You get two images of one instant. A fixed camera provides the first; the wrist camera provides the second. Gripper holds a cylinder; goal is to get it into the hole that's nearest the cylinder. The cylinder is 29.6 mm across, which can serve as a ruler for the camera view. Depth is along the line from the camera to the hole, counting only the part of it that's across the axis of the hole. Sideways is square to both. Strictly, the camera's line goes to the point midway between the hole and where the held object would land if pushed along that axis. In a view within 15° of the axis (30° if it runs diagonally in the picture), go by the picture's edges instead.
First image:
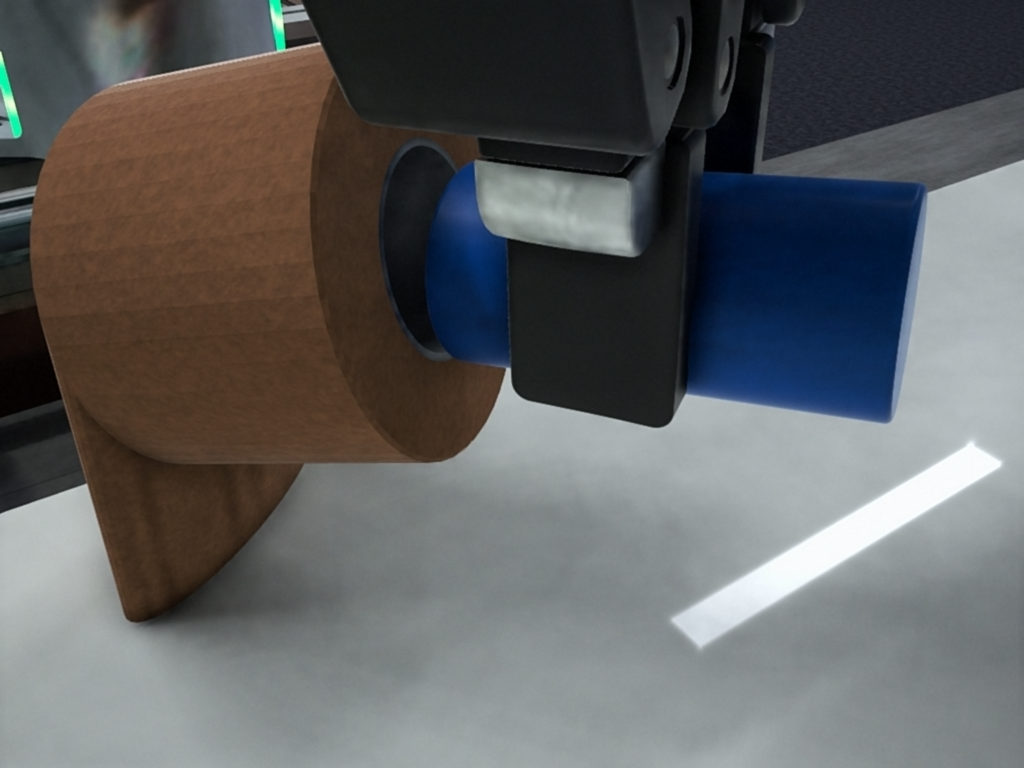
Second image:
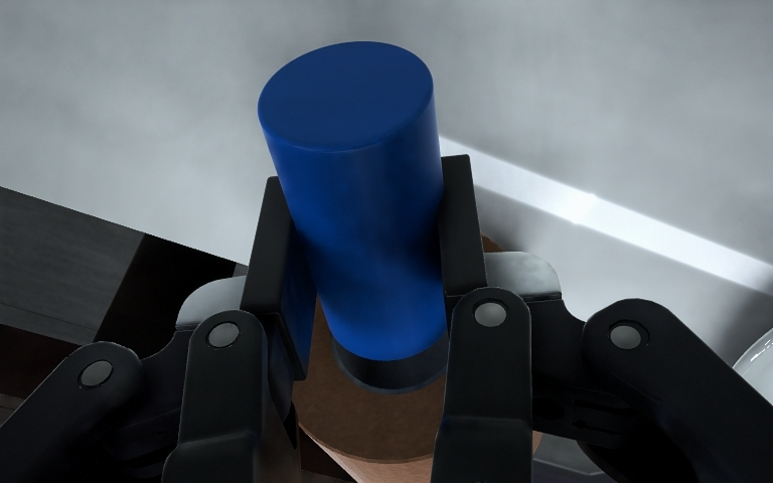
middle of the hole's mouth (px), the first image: x=435, y=250
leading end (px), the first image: x=473, y=262
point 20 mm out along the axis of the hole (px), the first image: x=562, y=237
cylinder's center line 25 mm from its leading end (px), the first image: x=634, y=278
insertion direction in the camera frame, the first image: [-0.92, 0.04, 0.38]
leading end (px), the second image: x=390, y=306
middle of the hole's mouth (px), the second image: x=397, y=326
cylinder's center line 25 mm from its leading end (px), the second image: x=374, y=233
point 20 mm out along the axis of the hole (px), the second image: x=375, y=284
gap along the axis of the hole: 5.4 mm
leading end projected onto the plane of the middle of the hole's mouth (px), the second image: x=396, y=317
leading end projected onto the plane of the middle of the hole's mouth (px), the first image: x=440, y=265
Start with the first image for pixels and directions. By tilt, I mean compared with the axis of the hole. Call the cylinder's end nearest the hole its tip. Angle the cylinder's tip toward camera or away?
toward
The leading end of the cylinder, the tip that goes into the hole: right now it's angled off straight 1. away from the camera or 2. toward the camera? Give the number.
1
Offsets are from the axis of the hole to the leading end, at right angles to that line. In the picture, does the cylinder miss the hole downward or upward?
It misses downward in the picture.
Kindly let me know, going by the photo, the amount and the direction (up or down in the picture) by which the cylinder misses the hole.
Down, 2.2 mm
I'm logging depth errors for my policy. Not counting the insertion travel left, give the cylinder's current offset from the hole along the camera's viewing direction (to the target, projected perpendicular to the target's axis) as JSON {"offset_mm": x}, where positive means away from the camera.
{"offset_mm": 1.2}
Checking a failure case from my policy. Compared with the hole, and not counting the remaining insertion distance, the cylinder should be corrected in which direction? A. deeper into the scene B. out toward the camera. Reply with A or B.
B
